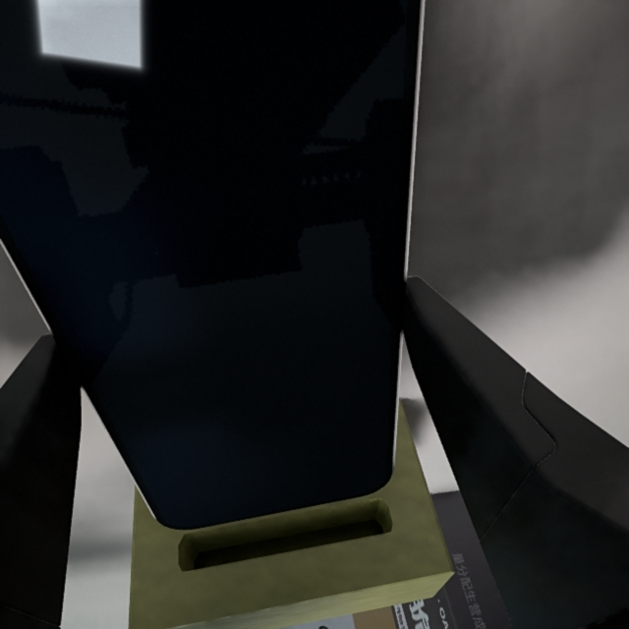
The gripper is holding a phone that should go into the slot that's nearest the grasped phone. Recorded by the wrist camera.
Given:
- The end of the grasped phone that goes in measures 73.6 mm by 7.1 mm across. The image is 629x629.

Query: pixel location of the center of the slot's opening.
[286, 533]
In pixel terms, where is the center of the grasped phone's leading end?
[279, 505]
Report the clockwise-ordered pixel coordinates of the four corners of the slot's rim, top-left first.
[178, 535], [385, 496], [394, 531], [178, 572]
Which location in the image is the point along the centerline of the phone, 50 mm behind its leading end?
[257, 405]
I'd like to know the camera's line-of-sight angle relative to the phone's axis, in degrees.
29.3°
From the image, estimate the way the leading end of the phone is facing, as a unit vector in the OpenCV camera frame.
[0.07, 0.75, 0.66]
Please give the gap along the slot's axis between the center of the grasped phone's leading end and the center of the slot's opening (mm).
33.8 mm
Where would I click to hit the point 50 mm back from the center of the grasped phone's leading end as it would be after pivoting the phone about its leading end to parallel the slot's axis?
[263, 438]
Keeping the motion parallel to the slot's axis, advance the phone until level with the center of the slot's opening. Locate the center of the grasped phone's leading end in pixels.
[286, 534]
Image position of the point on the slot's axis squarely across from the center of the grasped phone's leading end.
[279, 503]
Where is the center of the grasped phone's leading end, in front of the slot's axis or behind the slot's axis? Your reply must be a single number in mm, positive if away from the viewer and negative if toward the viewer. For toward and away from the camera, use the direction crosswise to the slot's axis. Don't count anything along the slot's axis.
-0.4
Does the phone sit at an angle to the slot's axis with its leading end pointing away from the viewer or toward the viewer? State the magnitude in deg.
toward, 11.1°
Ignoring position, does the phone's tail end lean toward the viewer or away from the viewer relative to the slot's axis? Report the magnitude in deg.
away, 11.1°
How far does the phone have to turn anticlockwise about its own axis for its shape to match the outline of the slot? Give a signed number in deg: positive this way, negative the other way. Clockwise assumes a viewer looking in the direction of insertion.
-0.4
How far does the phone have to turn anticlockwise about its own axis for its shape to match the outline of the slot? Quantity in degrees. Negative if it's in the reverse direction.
-0.4
